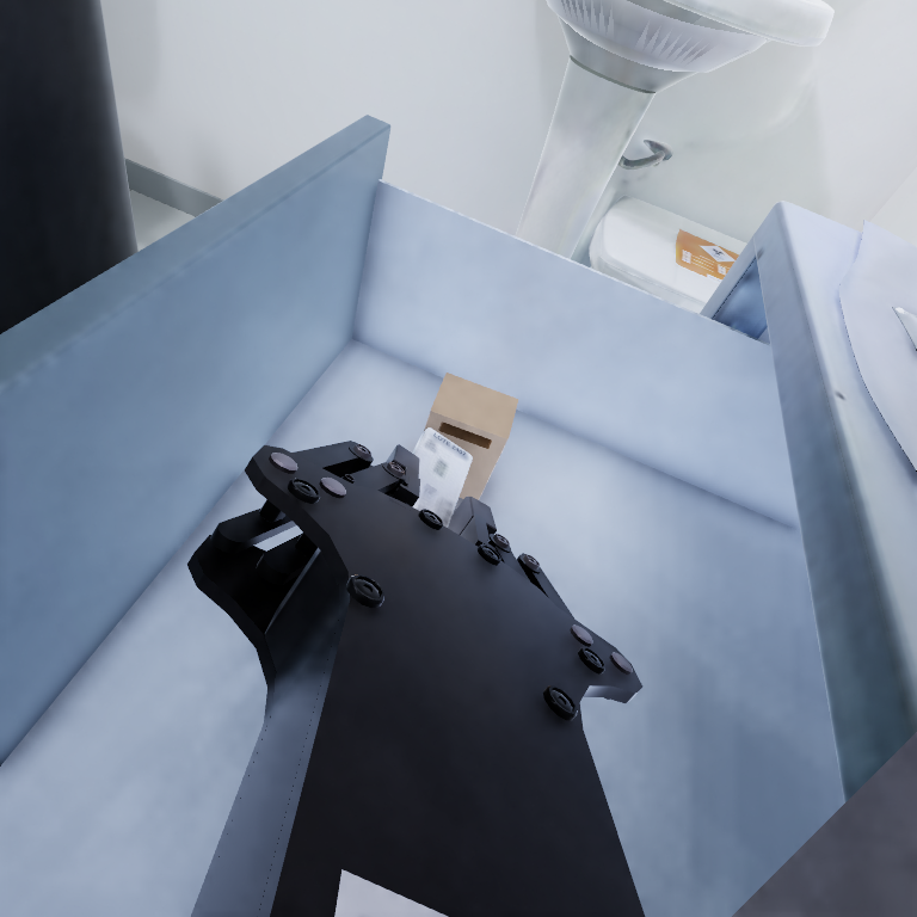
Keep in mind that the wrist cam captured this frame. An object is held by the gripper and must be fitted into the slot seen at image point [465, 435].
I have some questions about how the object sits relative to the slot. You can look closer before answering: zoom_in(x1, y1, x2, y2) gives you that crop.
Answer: zoom_in(310, 330, 530, 550)
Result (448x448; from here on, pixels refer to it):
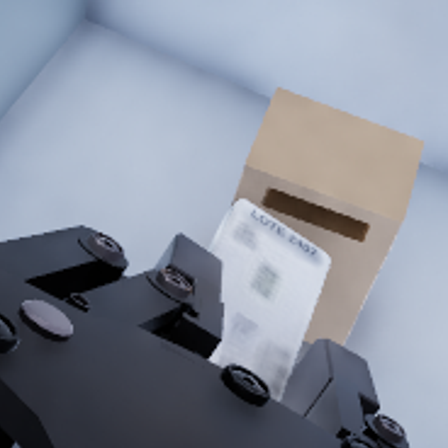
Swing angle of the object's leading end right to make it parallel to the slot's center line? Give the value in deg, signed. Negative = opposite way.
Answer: -2
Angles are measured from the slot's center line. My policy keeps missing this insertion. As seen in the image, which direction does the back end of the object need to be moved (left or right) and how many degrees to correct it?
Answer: Right, 2 degrees
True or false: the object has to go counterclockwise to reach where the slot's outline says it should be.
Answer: True.
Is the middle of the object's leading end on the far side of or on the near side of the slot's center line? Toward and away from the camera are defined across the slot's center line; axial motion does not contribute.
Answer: Near side
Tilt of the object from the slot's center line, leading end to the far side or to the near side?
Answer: Far side
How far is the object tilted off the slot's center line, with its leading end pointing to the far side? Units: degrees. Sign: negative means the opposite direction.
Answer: 6
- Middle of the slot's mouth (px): (315, 214)
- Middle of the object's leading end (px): (280, 233)
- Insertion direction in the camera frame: [0.23, -0.68, 0.70]
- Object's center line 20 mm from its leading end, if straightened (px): (251, 313)
